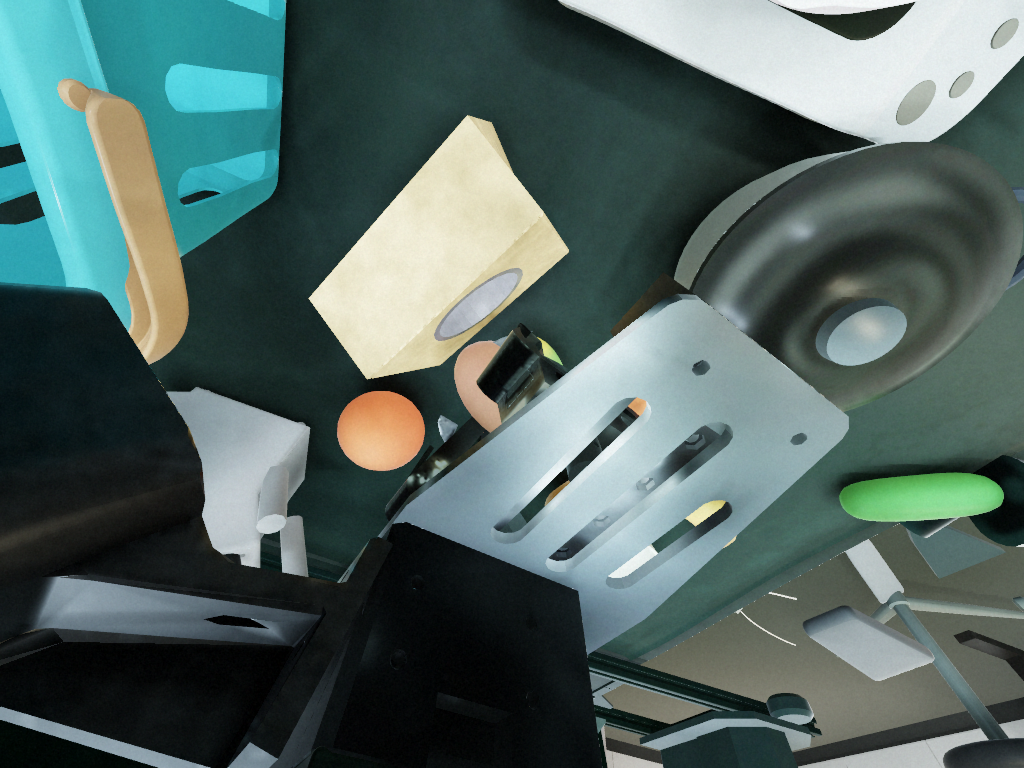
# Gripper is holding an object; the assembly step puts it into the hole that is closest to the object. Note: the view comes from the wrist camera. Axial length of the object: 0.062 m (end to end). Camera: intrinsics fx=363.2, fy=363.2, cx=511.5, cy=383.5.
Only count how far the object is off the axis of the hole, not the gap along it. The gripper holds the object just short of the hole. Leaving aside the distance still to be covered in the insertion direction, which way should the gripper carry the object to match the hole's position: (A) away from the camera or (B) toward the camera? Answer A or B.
B
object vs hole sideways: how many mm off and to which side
19 mm, left
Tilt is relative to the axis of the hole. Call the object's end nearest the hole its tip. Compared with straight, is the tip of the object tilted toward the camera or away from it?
The tip is tilted 3° away from the camera.
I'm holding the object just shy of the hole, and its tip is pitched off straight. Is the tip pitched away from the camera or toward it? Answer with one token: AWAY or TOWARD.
AWAY
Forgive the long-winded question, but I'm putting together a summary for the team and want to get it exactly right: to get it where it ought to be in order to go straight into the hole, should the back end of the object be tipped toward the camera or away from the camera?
Away
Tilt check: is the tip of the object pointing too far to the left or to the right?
left
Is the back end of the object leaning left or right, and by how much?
Right, 12°
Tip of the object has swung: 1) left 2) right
1
